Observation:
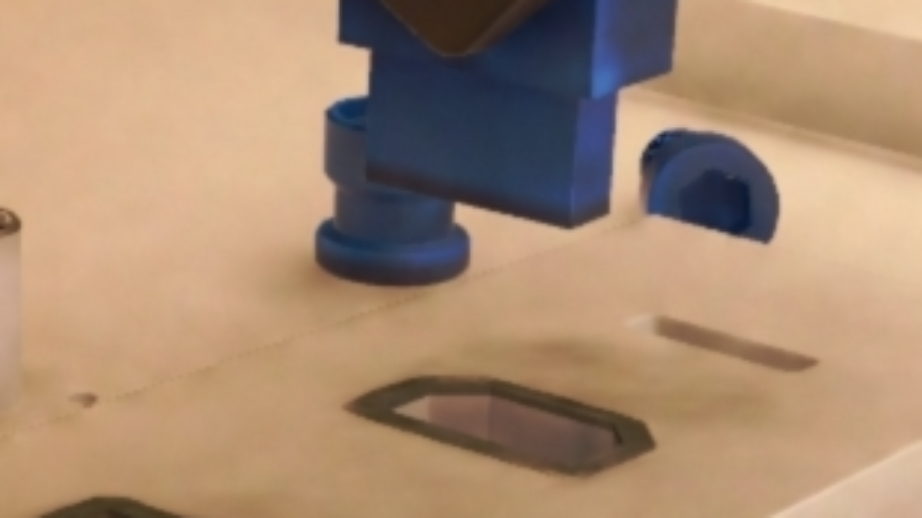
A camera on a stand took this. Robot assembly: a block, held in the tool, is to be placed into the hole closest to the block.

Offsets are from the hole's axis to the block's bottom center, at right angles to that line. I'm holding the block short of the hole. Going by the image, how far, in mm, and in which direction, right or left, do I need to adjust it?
2 mm, right

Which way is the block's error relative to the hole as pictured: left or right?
Left
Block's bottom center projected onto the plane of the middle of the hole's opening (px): [487, 428]
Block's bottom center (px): [498, 192]

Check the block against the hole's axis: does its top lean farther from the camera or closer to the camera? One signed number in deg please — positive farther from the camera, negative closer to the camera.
0
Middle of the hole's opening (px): [512, 420]
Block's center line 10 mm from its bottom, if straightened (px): [504, 61]
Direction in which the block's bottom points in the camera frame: [-0.12, 0.93, 0.34]

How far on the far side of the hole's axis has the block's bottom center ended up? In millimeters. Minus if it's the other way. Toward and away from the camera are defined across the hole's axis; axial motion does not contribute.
-2

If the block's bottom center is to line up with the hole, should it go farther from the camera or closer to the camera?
Farther
